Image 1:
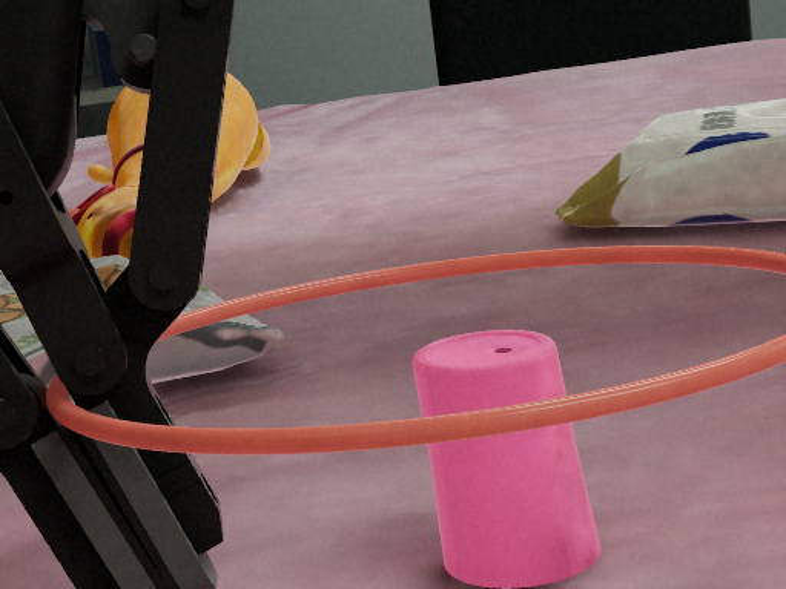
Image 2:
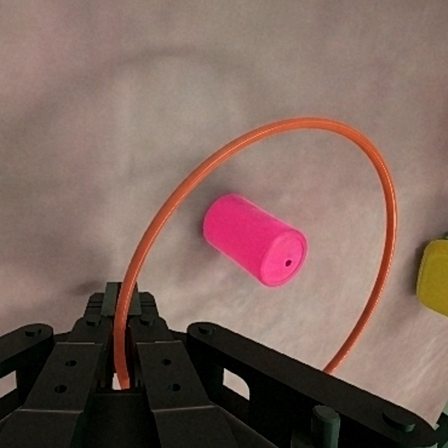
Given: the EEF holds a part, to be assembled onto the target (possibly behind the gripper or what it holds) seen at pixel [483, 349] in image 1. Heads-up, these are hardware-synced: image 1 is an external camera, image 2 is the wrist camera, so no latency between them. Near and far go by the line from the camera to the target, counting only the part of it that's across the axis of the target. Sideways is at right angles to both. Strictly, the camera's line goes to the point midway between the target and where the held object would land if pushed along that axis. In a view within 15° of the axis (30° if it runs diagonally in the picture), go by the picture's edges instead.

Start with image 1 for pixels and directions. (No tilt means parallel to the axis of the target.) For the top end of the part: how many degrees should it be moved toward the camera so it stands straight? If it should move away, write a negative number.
+3°
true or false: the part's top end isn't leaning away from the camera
false
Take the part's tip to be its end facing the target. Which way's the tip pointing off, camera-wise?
Toward the camera.
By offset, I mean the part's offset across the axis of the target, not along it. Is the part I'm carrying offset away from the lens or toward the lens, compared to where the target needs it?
It's offset toward the lens.
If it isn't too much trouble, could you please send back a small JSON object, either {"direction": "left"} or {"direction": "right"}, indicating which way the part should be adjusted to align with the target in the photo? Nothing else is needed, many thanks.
{"direction": "right"}
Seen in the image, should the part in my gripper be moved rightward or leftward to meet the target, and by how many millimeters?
Rightward, 6.5 mm
